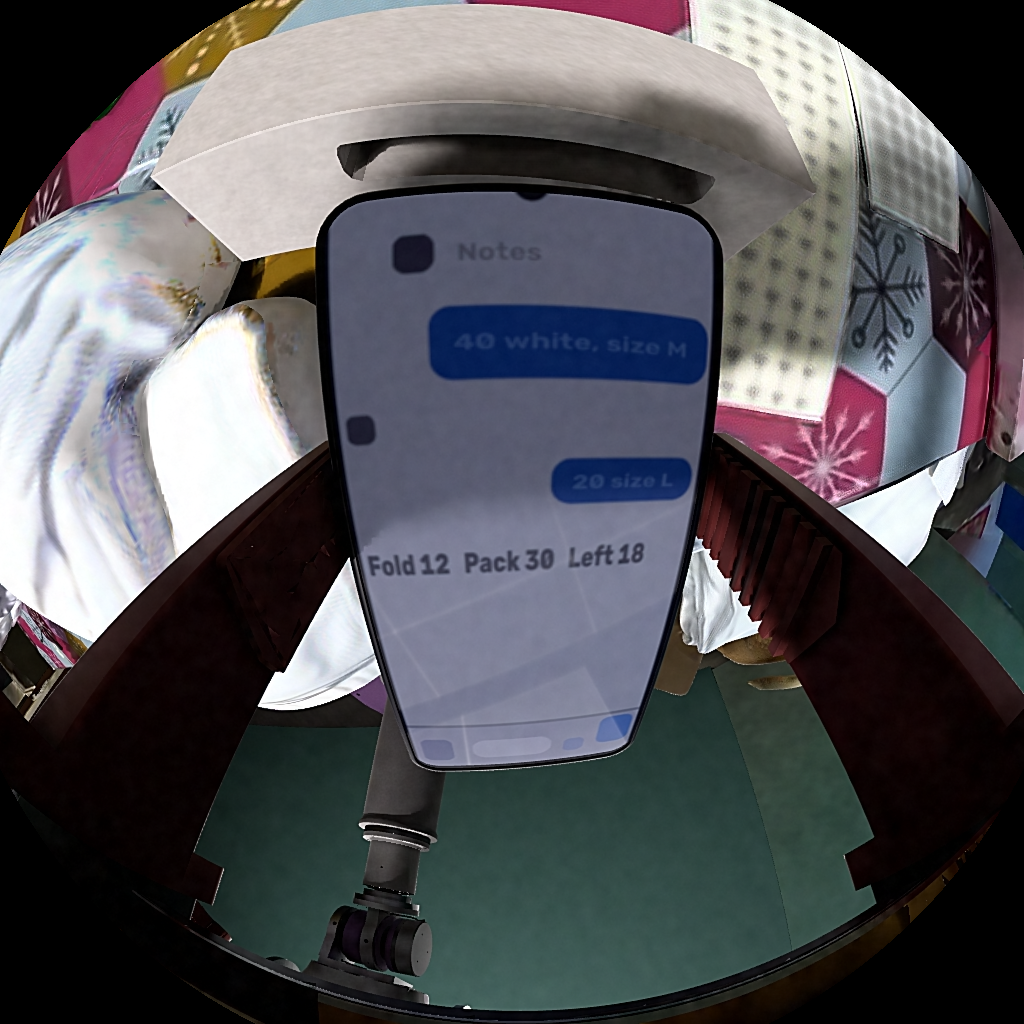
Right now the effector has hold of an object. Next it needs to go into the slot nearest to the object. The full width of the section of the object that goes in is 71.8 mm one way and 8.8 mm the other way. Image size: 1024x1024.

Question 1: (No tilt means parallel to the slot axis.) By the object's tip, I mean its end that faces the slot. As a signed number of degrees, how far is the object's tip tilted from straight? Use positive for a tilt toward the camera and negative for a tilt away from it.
+19°
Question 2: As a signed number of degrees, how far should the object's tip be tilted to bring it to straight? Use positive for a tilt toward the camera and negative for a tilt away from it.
-19°
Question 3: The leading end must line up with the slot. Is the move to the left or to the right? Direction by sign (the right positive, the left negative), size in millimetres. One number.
+0.6
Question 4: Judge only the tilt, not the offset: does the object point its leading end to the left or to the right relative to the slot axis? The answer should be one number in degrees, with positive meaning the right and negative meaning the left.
0
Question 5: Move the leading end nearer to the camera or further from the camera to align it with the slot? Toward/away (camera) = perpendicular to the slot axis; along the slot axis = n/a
Further
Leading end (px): (529, 187)
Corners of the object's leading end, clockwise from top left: (339, 192), (706, 207), (685, 217), (353, 206)
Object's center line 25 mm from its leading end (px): (530, 323)
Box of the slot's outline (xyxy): [336, 134, 711, 202]
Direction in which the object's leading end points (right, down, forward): [0.00, -0.91, -0.41]
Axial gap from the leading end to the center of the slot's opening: 13.2 mm
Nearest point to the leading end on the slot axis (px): (533, 204)
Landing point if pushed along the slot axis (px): (529, 141)
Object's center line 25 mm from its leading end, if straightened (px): (531, 311)
